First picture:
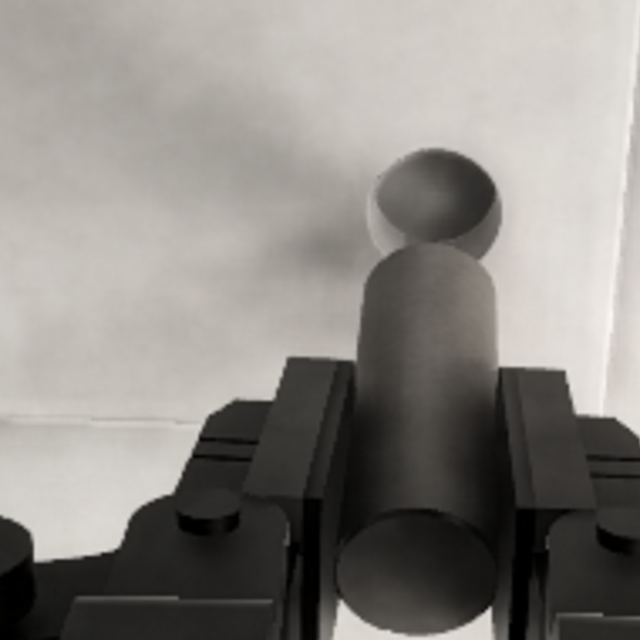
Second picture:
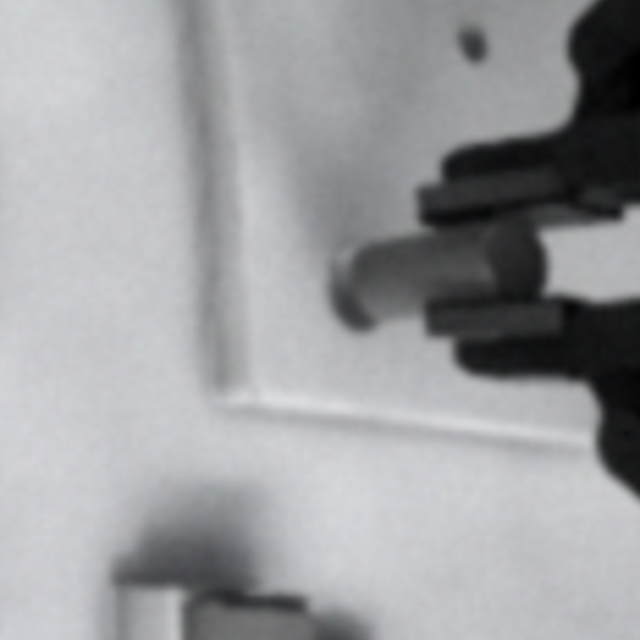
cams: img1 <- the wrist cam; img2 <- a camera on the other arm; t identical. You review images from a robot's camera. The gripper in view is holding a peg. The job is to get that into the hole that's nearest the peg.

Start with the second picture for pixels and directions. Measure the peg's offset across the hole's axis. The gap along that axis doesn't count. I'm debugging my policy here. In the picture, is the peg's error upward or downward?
Upward
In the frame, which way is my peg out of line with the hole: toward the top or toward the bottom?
top
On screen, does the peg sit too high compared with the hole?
Yes
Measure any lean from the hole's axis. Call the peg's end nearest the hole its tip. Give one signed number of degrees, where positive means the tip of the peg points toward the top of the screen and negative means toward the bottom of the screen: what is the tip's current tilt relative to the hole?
-2.3
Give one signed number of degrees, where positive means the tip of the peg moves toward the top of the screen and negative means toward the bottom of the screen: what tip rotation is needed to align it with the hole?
2.3
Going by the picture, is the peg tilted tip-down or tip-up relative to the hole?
tip-down
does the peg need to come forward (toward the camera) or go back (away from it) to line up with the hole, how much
back, 6.0 mm
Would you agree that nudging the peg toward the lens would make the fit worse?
Yes
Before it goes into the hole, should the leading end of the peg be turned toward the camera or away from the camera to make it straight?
toward
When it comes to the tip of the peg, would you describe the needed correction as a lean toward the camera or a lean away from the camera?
Toward
